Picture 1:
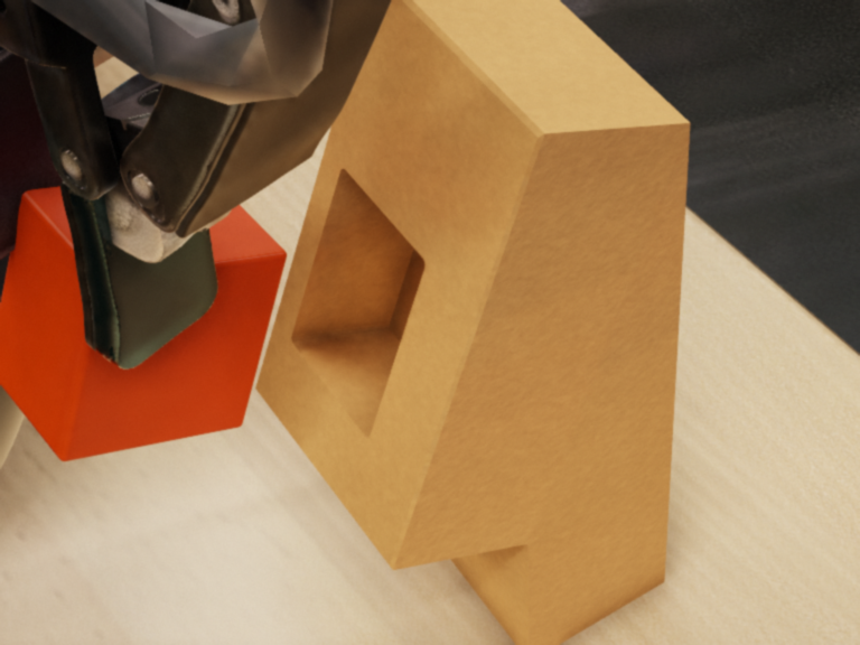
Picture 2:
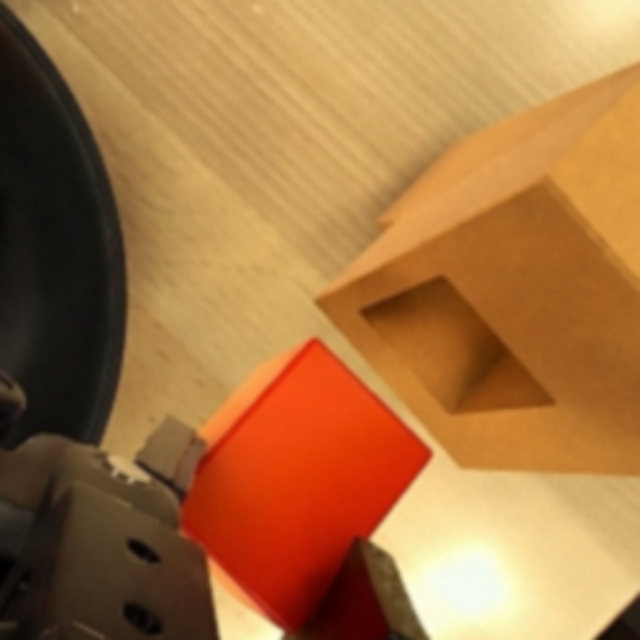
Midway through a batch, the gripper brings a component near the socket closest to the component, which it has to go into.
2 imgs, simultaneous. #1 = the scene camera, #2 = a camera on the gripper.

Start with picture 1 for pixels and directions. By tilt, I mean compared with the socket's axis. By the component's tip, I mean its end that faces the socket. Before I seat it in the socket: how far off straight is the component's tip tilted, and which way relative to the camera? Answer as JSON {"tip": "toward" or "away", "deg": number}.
{"tip": "away", "deg": 3}

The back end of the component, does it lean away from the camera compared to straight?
No

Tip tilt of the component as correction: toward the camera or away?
As correction, the tip should be tilted 3° toward the camera.

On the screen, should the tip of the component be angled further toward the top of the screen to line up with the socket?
No

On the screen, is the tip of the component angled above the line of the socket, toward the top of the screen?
Yes

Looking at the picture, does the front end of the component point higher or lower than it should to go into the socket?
higher

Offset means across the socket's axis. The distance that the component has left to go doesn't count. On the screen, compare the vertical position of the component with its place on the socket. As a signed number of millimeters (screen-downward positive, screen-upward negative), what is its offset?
-3.5 mm

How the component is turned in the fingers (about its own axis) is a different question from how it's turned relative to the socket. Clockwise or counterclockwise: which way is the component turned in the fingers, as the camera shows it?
clockwise

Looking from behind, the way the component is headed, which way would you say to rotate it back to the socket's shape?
Clockwise.

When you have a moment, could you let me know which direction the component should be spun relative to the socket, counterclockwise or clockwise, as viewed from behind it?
Clockwise

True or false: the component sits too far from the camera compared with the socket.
True

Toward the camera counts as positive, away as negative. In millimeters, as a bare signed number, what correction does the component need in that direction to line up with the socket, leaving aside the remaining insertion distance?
6.8

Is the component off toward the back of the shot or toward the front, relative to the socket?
Toward the back
